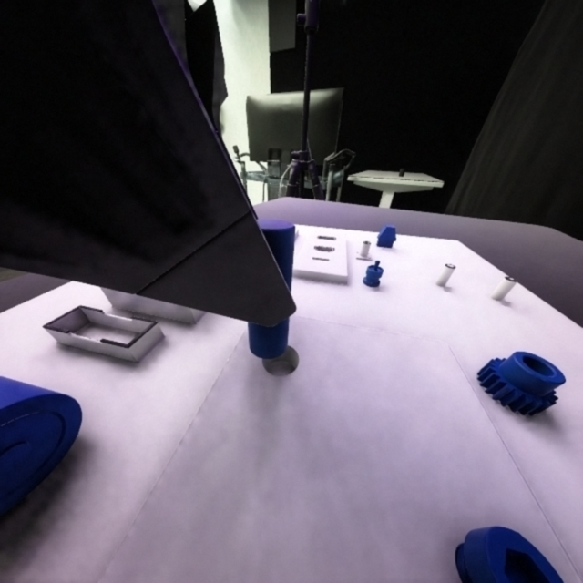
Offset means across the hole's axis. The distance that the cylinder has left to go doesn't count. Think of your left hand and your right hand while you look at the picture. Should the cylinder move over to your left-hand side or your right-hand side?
It should move over to the right-hand side.
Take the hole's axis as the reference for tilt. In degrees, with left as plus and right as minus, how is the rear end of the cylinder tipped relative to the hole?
-2°
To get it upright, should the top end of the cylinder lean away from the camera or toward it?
toward
